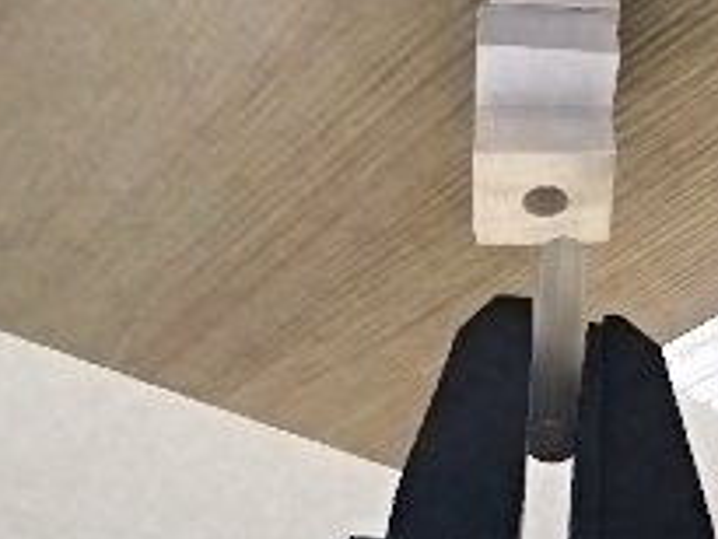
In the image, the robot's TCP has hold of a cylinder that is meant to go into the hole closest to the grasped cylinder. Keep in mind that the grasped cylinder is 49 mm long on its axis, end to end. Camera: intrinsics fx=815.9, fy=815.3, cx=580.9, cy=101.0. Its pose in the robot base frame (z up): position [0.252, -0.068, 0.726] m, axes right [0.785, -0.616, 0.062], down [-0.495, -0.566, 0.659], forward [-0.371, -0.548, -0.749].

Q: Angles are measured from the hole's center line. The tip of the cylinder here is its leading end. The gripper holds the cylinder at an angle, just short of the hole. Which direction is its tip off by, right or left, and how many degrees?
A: Right, 4 degrees

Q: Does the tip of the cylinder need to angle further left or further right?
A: Further left

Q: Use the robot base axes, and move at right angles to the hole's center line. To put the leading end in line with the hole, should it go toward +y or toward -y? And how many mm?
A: 3 mm +y

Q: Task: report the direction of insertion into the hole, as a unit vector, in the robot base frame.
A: [0.00, 0.00, -1.00]

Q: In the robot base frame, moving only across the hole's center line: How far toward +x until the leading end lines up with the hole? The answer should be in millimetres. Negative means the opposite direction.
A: -2

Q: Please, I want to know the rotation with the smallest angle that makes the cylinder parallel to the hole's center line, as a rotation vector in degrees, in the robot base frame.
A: [16, -7, 0]

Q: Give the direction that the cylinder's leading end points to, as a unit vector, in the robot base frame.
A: [-0.12, -0.28, -0.95]

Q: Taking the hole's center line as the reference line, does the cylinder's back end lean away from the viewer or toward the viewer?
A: toward

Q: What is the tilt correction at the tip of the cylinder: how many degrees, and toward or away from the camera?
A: 17° toward the camera
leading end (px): [564, 253]
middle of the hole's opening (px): [545, 202]
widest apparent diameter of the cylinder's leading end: 43 px
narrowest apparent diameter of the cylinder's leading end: 35 px
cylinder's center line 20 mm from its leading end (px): [560, 317]
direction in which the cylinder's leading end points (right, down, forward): [0.02, -0.41, 0.91]
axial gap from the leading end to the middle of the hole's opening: 13 mm
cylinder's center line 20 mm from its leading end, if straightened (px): [569, 339]
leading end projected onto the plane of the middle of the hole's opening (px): [561, 204]
